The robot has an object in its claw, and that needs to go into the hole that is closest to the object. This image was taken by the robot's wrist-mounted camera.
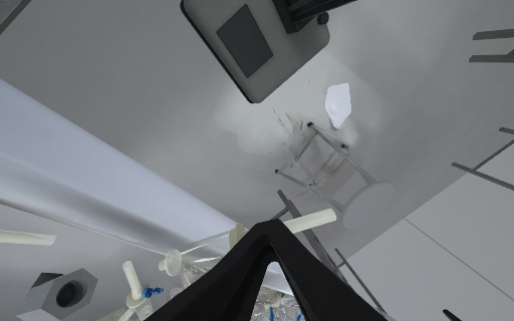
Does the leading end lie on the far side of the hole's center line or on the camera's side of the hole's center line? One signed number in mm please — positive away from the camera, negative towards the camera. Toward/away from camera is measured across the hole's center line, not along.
6.4
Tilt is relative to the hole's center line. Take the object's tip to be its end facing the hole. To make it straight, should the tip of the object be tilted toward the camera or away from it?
The tip should be tilted 14° away from the camera.
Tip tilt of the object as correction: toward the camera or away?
As correction, the tip should be tilted 14° away from the camera.
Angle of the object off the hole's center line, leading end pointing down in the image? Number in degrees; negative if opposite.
0
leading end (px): (161, 265)
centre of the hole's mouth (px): (72, 292)
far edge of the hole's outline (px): (87, 288)
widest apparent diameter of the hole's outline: 37 px
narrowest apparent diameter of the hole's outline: 22 px
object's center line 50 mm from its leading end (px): (246, 240)
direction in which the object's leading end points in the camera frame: [-0.94, 0.32, 0.08]
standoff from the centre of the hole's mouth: 75.4 mm
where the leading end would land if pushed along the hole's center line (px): (85, 288)
